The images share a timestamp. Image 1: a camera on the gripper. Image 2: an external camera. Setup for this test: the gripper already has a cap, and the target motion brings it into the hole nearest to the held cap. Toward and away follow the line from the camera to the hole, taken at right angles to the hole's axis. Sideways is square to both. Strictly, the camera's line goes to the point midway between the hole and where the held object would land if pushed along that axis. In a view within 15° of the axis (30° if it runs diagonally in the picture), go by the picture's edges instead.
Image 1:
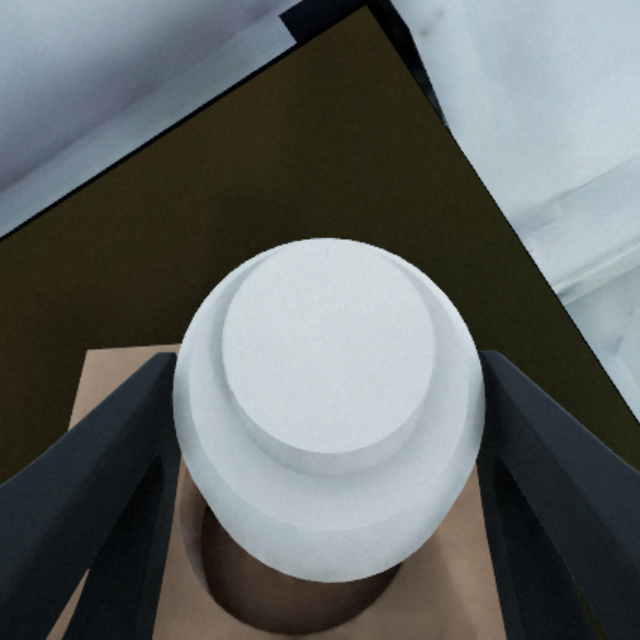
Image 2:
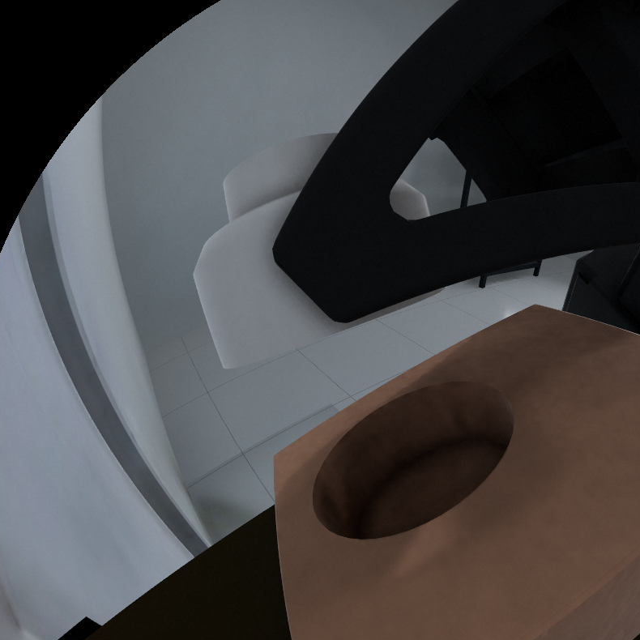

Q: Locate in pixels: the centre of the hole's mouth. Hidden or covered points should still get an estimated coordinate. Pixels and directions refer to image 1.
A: [296, 490]
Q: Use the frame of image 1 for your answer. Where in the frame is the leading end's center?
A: [327, 417]
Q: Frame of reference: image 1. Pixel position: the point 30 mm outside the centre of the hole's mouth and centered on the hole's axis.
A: [278, 420]
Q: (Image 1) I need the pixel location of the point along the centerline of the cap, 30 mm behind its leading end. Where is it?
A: [326, 347]
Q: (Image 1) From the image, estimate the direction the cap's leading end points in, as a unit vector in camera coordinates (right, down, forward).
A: [0.03, 0.55, 0.83]
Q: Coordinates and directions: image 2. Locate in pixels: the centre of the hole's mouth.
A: [405, 446]
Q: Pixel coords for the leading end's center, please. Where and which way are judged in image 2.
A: [332, 317]
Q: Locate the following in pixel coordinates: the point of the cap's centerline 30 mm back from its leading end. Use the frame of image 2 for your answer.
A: [295, 177]
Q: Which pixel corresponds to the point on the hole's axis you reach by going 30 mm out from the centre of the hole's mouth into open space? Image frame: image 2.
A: [338, 325]
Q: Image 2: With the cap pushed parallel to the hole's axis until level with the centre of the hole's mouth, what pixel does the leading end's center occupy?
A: [395, 430]
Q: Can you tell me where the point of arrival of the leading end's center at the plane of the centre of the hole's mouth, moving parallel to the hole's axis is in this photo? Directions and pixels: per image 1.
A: [337, 488]
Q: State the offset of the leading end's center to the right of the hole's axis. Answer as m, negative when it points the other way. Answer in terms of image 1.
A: 0.0080
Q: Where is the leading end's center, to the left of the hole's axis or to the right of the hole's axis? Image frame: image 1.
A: Right
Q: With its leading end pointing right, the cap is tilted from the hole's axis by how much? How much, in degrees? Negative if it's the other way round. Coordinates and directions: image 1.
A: -1
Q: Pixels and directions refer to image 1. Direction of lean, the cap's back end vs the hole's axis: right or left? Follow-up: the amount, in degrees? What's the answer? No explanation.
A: Right, 1 degree
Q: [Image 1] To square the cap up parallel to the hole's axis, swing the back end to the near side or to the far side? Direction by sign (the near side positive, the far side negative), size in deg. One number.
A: -10
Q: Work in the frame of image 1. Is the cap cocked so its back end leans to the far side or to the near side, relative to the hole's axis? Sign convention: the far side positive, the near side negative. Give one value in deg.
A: -10
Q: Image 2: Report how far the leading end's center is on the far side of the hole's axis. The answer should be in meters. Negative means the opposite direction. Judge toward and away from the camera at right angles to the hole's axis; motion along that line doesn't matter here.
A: 0.0081
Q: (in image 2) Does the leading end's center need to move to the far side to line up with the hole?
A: No
